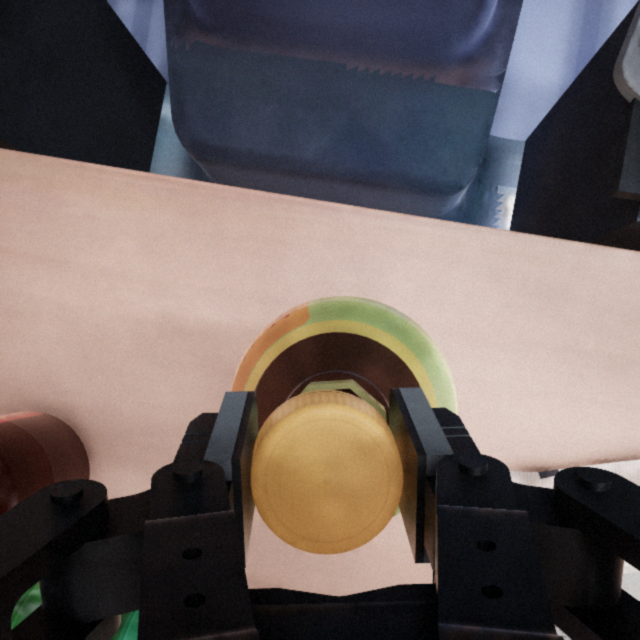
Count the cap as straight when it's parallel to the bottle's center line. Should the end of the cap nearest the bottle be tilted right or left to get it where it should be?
right
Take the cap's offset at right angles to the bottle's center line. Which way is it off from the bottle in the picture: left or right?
Left
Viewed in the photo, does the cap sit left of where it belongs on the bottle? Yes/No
Yes
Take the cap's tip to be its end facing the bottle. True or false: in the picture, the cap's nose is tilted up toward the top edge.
True
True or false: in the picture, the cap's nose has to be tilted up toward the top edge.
False
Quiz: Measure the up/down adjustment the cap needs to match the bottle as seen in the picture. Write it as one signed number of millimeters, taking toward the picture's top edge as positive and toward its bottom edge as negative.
+4.4 mm
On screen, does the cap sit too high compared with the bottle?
No
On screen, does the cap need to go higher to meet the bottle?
Yes
